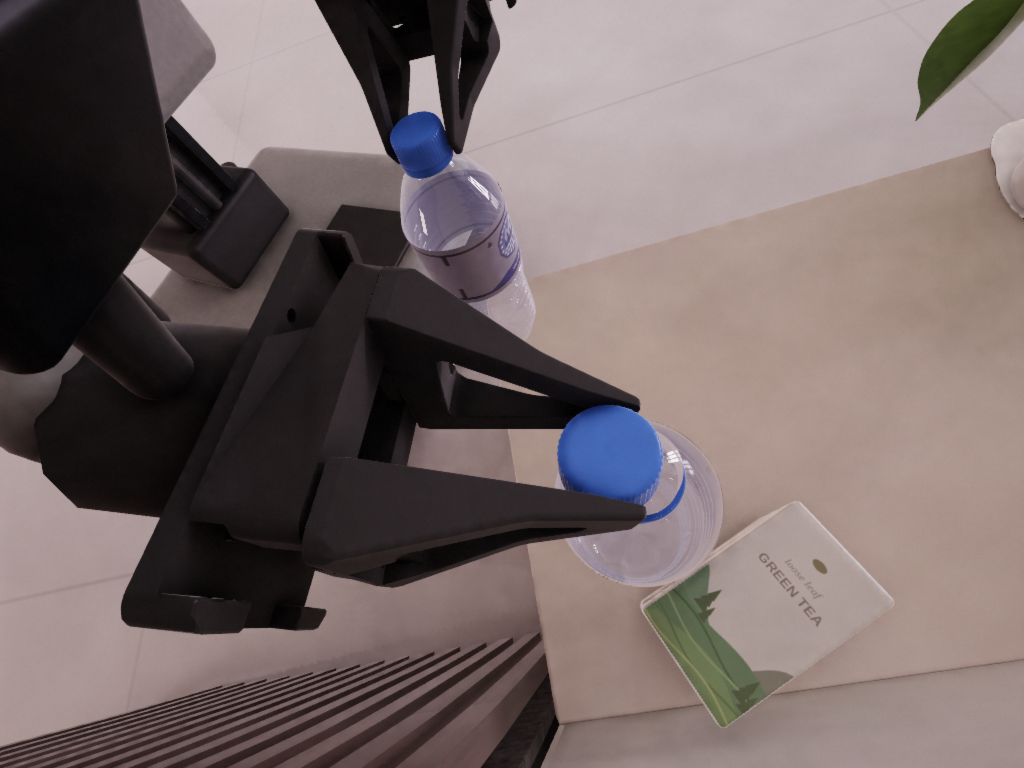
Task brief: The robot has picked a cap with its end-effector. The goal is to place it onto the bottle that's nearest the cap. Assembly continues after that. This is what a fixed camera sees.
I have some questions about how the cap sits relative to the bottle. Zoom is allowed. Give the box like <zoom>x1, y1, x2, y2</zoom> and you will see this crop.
<zoom>400, 360, 680, 640</zoom>
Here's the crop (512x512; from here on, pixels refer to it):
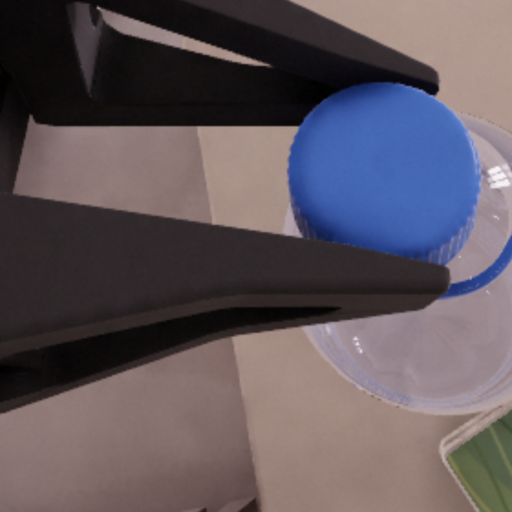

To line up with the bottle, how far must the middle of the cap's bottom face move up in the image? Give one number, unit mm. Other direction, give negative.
0.4

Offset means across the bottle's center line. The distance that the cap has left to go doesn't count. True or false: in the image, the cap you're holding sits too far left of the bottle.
True

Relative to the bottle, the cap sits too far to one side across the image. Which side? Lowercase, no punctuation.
left
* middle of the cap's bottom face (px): (381, 192)
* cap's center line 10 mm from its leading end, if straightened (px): (379, 176)

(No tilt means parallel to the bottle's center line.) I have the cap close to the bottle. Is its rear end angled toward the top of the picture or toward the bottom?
Top
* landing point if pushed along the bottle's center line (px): (382, 200)

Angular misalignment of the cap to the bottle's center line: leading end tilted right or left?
left

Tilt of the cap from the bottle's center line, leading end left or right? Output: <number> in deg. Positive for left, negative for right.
2.7
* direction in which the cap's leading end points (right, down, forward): [0.18, 0.49, 0.86]
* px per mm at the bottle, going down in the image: 6.0
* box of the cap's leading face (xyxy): [290, 110, 476, 285]
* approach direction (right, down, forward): [0.23, 0.40, 0.89]
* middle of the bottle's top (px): (436, 195)
